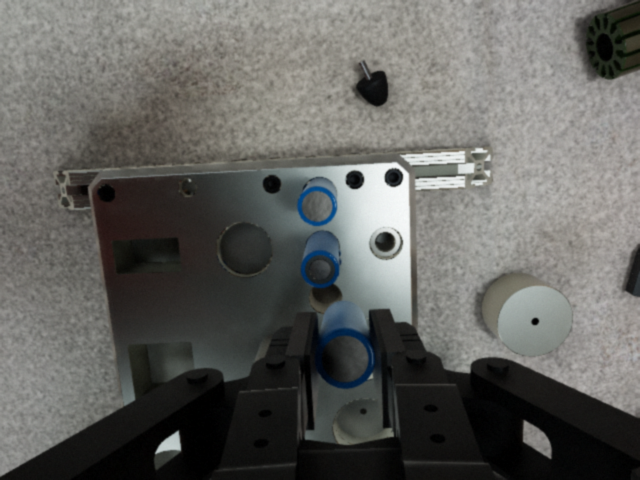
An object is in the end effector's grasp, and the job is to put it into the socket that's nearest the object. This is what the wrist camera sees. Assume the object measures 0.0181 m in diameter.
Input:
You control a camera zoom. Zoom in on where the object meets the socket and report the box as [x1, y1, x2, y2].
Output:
[190, 190, 450, 450]
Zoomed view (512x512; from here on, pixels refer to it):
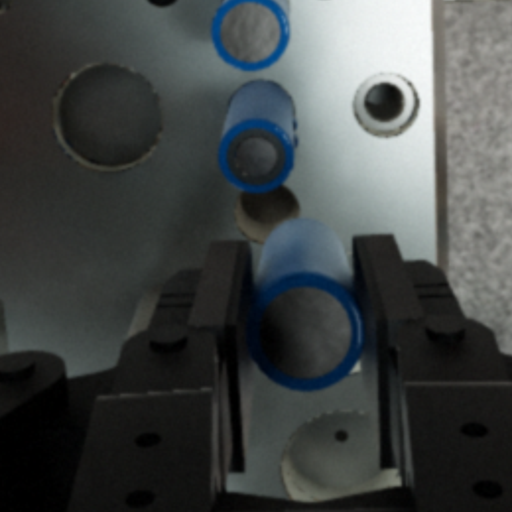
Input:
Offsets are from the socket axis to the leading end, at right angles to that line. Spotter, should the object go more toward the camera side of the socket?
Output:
No
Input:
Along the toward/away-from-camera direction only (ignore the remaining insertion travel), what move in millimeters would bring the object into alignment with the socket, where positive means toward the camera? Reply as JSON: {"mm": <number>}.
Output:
{"mm": -11}
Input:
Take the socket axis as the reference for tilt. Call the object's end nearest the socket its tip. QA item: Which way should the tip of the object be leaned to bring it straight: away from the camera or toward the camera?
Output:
The tip should be leaned 11° toward the camera.
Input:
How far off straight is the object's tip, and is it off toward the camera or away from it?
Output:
11°, away from the camera
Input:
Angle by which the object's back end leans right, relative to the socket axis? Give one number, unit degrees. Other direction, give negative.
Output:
-1
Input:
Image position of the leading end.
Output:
(303, 258)
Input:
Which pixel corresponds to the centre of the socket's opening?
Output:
(266, 212)
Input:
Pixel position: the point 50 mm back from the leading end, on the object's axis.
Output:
(304, 311)
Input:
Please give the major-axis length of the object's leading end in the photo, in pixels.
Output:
83 px
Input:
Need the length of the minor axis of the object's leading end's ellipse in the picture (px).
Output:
82 px
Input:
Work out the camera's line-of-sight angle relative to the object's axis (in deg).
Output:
10°
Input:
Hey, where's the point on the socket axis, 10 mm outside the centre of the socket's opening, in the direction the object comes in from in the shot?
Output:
(266, 224)
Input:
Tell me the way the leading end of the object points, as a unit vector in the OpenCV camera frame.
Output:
[0.05, 0.00, 1.00]
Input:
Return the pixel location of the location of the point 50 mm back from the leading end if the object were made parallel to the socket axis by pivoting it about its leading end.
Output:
(311, 368)
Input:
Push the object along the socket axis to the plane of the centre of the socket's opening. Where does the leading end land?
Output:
(297, 174)
